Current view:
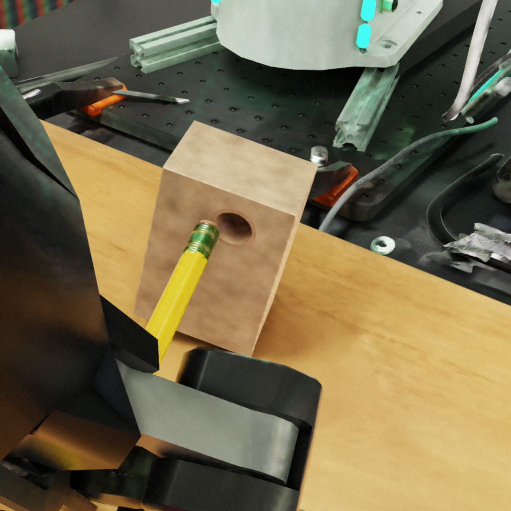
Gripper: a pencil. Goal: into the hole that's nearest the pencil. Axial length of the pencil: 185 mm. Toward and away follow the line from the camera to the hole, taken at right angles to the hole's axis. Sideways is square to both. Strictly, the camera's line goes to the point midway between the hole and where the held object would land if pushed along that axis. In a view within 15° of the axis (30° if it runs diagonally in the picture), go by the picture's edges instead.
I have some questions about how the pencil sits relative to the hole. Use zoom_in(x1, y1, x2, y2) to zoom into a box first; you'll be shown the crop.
zoom_in(140, 140, 290, 290)
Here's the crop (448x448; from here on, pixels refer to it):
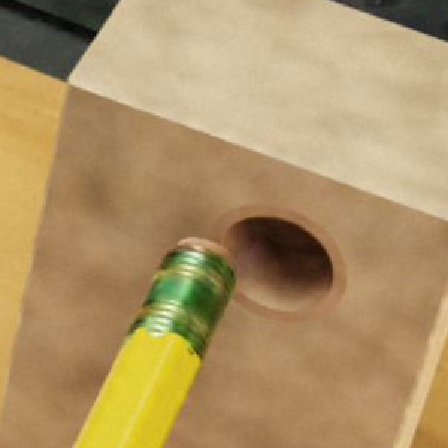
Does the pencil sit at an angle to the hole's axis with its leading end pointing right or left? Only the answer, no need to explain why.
left
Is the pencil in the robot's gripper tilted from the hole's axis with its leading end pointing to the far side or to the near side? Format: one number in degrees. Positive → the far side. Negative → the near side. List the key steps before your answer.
Leading end at [210, 252]
30 mm back along its center line: [127, 427]
If it were straight, that would be at [124, 409]
The difference has a component of 15.3 px to the far side
At about 7.06 px/mm, that's 15.3 / 7.06 = 2.2 mm
Its back end leans asin(2.2 / 30) = 4° that way, so its leading end points to the near side
So: -4
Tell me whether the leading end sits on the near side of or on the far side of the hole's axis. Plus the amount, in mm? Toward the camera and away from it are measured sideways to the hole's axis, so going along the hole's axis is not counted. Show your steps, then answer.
Leading end at [210, 252], hole at [276, 263]
Gap along the axis ≈ 10.9 mm
Pushed straight in, it lands at [238, 201]
Its miss has a component of 37.7 px to the near side
Scale that way ≈ 6.78 px/mm
Offset = 37.7 / 6.78 = 5.6 mm
So: 5.6 mm to the near side
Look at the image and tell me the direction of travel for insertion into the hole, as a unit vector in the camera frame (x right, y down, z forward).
[0.26, -0.57, 0.78]
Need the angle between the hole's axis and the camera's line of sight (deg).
38
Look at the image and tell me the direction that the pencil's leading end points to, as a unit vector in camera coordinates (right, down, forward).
[0.26, -0.64, 0.73]
